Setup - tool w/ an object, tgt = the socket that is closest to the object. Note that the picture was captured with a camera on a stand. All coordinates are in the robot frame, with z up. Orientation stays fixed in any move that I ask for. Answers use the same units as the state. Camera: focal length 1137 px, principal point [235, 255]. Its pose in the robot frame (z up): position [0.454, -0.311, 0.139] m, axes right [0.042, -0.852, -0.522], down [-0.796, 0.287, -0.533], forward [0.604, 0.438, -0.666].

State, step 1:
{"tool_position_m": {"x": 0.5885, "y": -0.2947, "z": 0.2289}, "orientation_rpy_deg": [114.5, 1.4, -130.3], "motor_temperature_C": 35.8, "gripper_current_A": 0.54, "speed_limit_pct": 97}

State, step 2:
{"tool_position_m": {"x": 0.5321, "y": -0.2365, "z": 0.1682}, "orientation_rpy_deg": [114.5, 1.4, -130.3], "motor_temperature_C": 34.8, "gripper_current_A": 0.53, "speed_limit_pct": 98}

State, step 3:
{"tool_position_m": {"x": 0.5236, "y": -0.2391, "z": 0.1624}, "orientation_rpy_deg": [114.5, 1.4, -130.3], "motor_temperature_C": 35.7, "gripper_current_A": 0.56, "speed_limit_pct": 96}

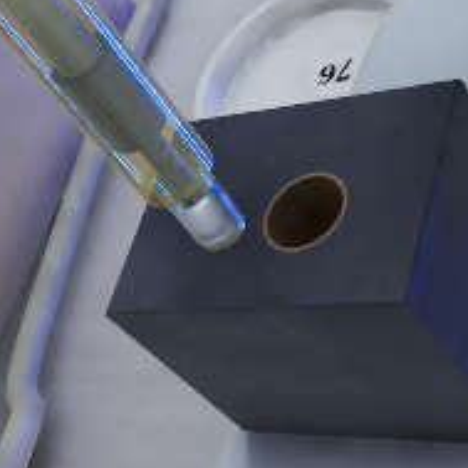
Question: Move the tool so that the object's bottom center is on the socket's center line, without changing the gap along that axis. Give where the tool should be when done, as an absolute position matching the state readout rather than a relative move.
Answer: {"x": 0.5302, "y": -0.2457, "z": 0.1624}

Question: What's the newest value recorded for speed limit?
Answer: 96%

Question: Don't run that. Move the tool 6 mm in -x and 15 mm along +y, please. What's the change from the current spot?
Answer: {"x": -0.0060, "y": 0.0150, "z": 0.0000}

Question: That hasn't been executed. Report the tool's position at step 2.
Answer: {"x": 0.5321, "y": -0.2365, "z": 0.1682}
